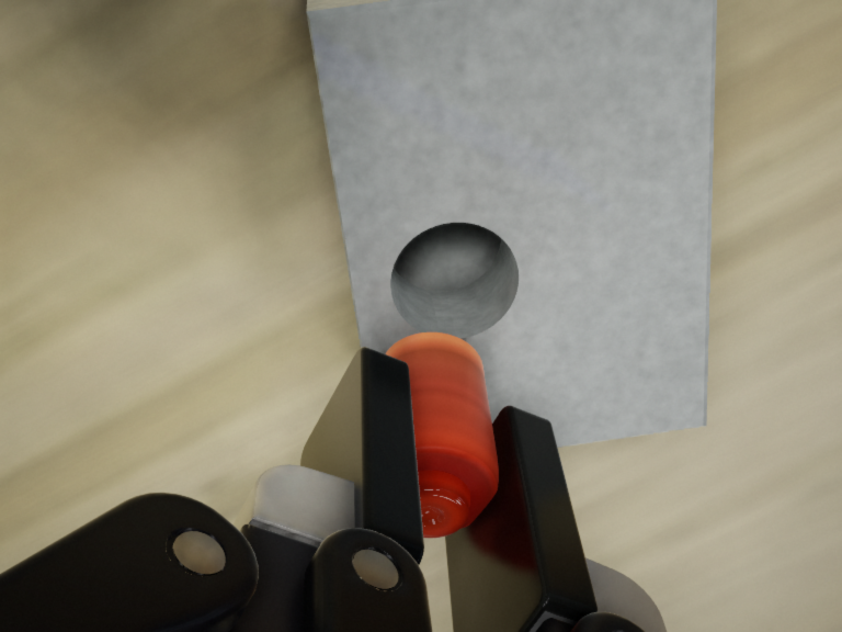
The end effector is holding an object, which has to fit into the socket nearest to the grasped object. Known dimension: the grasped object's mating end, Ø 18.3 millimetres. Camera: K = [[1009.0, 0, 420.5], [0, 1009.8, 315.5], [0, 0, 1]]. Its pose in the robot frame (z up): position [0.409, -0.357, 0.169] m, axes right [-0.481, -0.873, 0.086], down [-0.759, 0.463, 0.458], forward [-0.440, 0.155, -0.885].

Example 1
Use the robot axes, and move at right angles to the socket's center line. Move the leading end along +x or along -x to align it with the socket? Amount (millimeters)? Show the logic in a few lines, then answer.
Move right ≈ 6.3 mm, along [-0.29, -0.96, 0.00]
Move to the far side ≈ -12.4 mm, along [-0.96, 0.29, 0.00]
x: 6.3 × -0.29 + -12.4 × -0.96 = 10.1 mm
Final answer: 10.1 mm +x
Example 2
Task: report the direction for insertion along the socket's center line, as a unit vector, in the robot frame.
[0.00, 0.00, -1.00]
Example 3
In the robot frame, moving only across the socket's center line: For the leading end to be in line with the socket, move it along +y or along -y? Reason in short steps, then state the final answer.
Move right ≈ 6.3 mm, along [-0.29, -0.96, 0.00]
Move to the far side ≈ -12.4 mm, along [-0.96, 0.29, 0.00]
y: 6.3 × -0.96 + -12.4 × 0.29 = -9.6 mm
Final answer: -y
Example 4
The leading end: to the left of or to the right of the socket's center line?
left
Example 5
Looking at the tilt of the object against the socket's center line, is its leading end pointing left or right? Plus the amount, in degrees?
9 degrees right
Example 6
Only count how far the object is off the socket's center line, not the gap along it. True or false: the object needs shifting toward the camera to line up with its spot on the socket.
True
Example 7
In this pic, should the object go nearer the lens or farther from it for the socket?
Nearer
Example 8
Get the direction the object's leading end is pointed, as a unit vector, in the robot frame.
[0.15, -0.20, -0.97]
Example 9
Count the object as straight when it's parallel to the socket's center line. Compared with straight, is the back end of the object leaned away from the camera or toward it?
Away from the camera
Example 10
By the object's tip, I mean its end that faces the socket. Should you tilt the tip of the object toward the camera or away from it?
away
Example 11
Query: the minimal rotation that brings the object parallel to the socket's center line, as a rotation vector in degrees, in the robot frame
[12, 9, 0]
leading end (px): (431, 368)
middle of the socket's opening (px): (455, 282)
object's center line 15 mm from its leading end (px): (430, 442)
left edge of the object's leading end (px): (381, 374)
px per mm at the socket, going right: 6.7
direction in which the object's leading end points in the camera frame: [0.02, -0.65, 0.76]
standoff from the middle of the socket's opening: 2.2 mm
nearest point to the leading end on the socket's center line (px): (456, 288)
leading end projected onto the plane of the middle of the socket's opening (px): (430, 361)
